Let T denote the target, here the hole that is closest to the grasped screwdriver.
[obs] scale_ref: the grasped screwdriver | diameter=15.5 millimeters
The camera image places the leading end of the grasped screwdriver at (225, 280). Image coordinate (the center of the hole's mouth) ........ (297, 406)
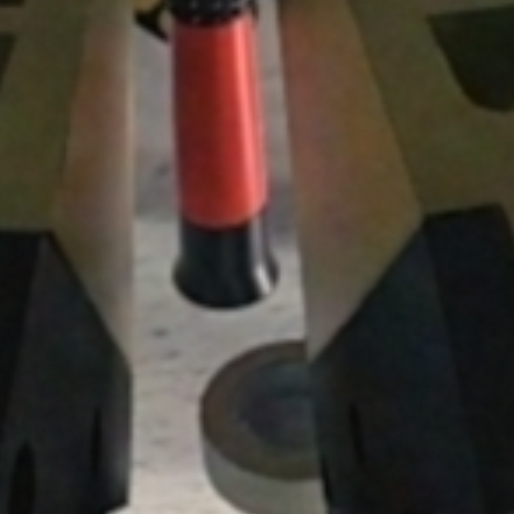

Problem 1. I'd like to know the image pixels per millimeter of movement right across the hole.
6.3
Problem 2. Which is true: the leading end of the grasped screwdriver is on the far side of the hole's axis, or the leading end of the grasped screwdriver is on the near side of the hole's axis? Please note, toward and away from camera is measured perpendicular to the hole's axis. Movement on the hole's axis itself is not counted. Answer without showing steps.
far side
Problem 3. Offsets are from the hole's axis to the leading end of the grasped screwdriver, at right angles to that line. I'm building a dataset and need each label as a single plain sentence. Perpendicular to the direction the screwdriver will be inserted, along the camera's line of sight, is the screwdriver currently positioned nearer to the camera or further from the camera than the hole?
It is positioned further from the camera.
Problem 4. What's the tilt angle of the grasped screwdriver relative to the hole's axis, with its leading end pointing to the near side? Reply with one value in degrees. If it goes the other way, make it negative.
+4.4
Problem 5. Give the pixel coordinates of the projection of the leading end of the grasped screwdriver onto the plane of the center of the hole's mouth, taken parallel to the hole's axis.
(232, 386)
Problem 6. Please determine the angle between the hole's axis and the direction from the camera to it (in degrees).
30.2
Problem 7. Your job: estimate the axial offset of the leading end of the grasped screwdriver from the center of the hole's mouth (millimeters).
32.5
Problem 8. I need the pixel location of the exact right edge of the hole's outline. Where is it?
(357, 402)
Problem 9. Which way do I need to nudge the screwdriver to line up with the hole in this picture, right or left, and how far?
Right, 10.4 mm
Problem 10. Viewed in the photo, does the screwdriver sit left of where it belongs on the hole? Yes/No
Yes
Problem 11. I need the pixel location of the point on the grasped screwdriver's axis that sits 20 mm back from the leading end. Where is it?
(219, 184)
